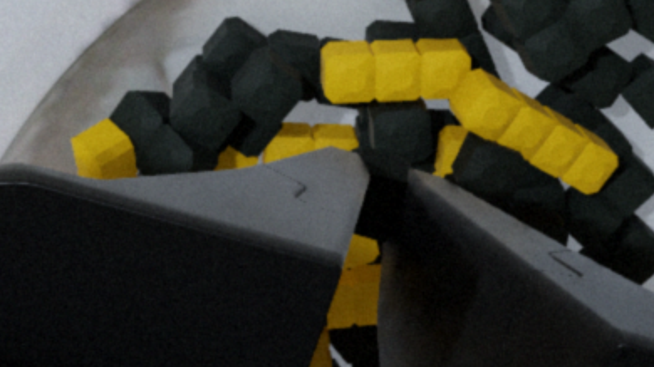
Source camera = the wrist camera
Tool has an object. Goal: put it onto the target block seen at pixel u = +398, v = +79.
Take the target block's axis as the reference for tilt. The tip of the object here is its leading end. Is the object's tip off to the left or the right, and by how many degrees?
The right, 8°

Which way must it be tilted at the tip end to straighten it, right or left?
left

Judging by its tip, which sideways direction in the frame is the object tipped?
Right

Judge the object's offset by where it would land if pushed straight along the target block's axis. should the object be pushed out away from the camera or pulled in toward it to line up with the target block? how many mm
pushed out away from the camera, 3 mm

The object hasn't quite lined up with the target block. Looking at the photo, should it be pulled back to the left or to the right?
It should be pulled back to the right.

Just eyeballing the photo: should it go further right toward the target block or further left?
It should go further right.

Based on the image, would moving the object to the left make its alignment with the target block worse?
Yes
